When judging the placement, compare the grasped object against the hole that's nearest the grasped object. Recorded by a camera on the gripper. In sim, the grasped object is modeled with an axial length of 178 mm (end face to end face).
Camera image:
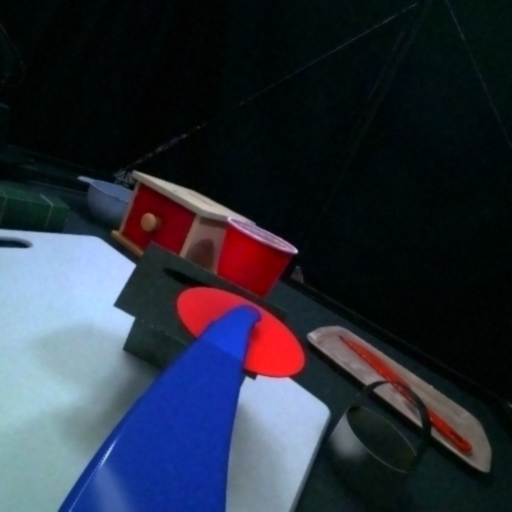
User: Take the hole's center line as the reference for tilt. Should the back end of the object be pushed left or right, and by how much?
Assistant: Right, 5°
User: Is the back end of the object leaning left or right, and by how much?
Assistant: Left, 5°
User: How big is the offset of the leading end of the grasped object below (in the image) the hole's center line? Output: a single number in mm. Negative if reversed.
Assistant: +3.9
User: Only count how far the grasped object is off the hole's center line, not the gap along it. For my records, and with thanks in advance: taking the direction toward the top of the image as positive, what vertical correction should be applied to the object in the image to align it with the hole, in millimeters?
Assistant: +3.9 mm
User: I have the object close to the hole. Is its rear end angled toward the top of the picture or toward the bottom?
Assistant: Bottom
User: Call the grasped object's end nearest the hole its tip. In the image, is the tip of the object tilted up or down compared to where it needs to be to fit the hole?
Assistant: up
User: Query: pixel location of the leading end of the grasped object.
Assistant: (248, 300)
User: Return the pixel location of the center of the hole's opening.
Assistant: (211, 293)
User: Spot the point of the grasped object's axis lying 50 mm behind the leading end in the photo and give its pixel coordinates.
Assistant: (237, 349)
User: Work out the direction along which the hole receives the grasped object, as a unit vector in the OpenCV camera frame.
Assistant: [-0.03, 0.14, 0.99]
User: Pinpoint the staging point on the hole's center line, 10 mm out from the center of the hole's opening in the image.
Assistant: (208, 293)
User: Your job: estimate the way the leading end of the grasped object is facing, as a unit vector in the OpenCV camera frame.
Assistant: [0.05, -0.21, 0.98]
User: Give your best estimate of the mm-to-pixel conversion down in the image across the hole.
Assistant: 1.7
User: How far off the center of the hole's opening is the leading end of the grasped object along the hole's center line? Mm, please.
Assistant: Hard to tell when looking along the axis: probably 7 to 25 mm. A side view would settle it.
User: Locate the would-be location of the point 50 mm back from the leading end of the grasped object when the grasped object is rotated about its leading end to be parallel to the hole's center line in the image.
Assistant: (248, 302)
